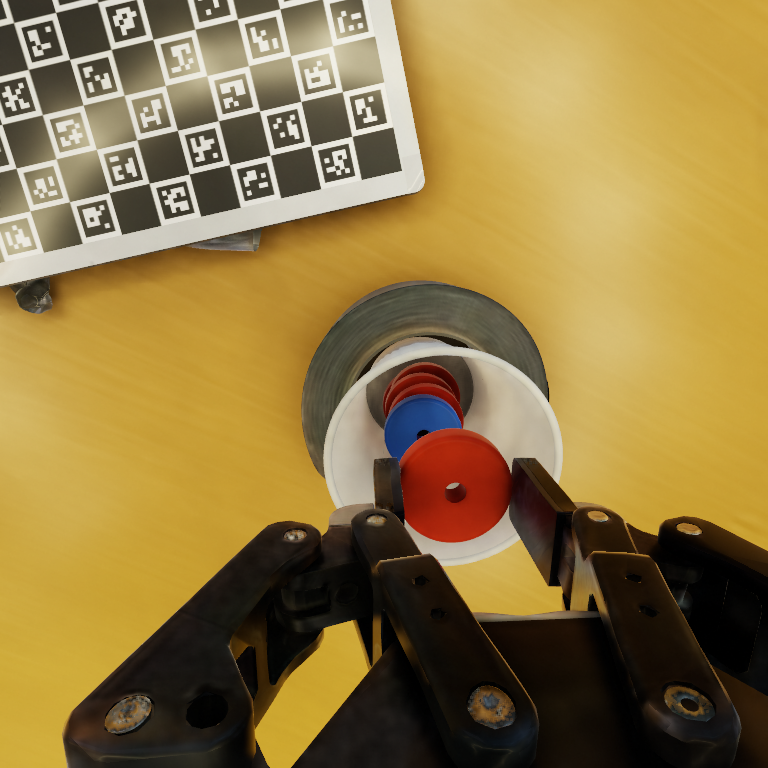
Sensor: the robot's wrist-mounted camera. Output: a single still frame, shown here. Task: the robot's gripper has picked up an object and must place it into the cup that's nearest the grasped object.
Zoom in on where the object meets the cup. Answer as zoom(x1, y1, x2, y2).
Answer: zoom(190, 300, 600, 710)
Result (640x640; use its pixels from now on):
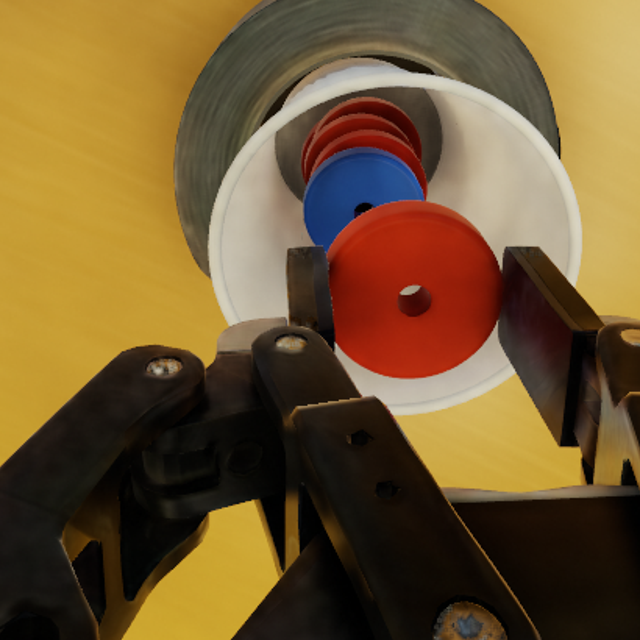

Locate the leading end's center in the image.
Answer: (406, 279)

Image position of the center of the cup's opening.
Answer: (396, 256)

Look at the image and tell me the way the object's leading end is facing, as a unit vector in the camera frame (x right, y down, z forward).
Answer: [-0.04, -0.26, 0.96]

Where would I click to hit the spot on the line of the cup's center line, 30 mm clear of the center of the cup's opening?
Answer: (416, 316)

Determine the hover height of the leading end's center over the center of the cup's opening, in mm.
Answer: 22.3

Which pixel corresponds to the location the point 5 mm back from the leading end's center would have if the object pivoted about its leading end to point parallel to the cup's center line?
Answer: (410, 290)

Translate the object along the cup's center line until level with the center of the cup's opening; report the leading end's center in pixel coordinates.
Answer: (392, 239)

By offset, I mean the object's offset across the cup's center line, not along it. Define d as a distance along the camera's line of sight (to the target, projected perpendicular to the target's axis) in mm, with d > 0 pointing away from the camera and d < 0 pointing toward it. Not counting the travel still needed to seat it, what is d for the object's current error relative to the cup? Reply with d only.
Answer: -4.6
